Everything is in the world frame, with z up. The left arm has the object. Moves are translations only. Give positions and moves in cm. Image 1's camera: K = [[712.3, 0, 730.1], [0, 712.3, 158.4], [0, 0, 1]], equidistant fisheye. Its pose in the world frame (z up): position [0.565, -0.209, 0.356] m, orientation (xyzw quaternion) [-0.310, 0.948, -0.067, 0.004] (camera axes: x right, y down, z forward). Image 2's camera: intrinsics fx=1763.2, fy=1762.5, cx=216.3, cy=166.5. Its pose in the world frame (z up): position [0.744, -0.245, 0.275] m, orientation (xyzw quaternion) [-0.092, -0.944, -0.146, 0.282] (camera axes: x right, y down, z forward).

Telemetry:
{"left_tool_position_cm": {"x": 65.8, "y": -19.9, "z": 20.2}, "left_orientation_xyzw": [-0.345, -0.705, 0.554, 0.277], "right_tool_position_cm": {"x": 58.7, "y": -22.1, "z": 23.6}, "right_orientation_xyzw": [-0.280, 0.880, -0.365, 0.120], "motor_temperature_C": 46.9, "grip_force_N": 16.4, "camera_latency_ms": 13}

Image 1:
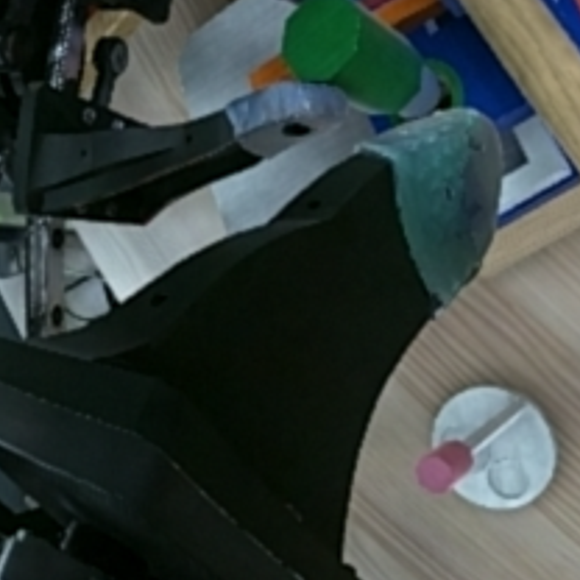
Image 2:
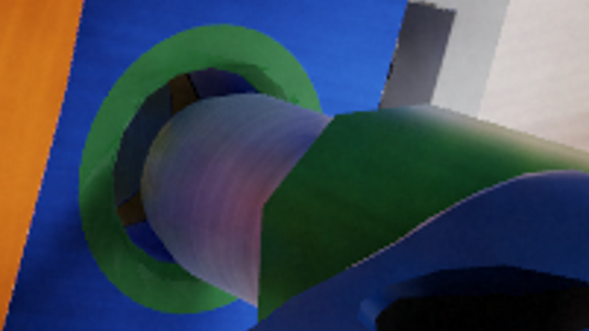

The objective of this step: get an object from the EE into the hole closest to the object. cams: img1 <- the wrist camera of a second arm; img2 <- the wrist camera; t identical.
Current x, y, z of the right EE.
{"x": 58.7, "y": -22.1, "z": 23.6}

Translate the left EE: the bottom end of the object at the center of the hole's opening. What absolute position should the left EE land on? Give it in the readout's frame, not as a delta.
{"x": 65.7, "y": -19.8, "z": 19.9}

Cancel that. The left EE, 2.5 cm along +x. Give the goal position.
{"x": 68.3, "y": -19.9, "z": 20.2}
